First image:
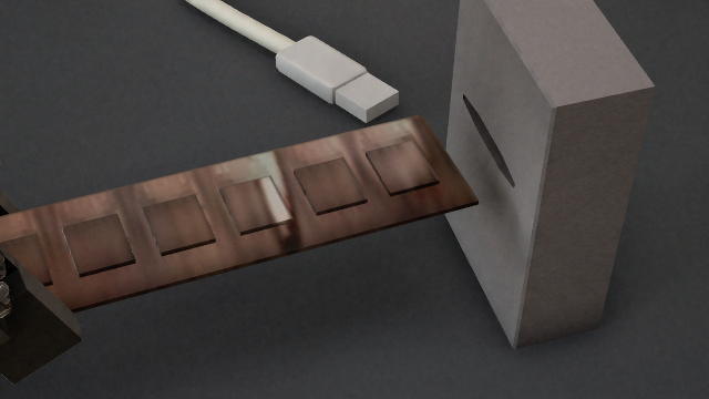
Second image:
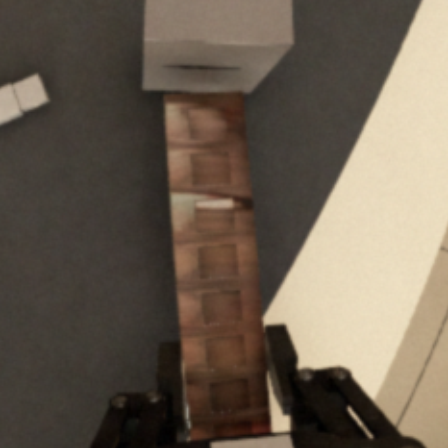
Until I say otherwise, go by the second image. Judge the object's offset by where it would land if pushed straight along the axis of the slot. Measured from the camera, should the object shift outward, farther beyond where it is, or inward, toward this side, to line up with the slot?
Inward
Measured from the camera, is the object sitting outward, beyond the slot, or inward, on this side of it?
Outward
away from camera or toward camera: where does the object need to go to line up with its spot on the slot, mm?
toward camera, 2.5 mm
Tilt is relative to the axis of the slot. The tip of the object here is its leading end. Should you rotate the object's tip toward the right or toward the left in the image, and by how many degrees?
Toward the right, 4°
